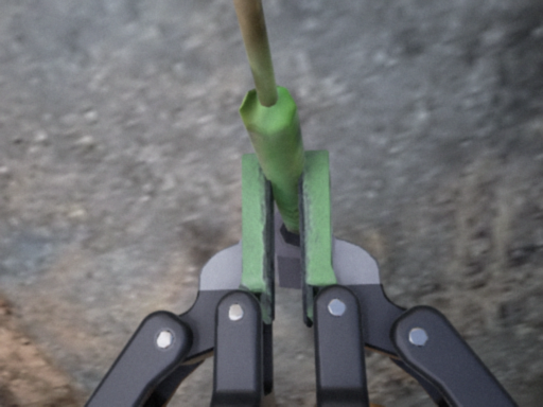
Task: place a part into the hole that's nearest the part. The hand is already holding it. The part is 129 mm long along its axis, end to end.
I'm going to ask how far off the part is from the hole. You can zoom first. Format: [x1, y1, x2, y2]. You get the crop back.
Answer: [230, 120, 370, 260]
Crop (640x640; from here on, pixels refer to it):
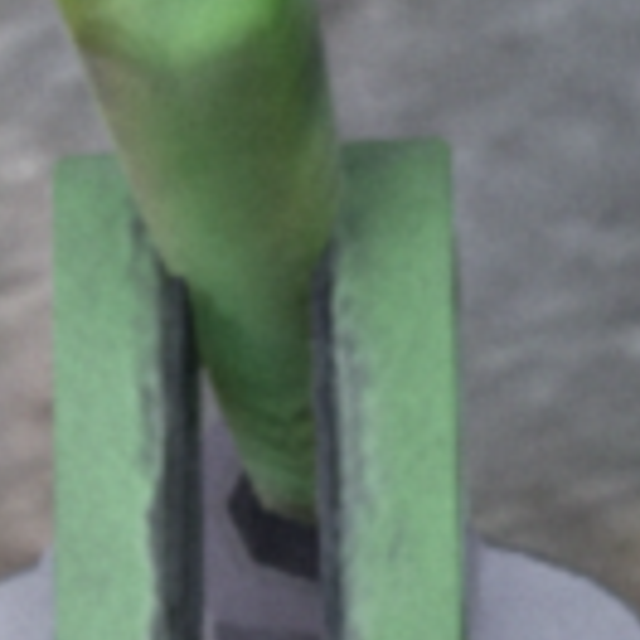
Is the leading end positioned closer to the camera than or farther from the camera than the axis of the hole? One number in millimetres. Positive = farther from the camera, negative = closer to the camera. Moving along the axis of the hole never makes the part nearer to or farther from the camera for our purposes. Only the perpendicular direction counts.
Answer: 3.2
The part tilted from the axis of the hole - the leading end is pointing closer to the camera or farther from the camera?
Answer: Farther
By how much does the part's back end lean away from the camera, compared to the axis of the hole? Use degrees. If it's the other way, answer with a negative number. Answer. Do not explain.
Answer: -13
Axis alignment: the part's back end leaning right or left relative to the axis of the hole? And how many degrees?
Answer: Left, 4°
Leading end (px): (314, 460)
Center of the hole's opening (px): (310, 505)
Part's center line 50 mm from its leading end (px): (260, 259)
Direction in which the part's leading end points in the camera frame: [0.13, 0.30, 0.94]
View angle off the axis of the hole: 27°
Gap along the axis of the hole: 2.5 mm
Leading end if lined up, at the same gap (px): (310, 492)
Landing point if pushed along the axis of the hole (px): (314, 473)
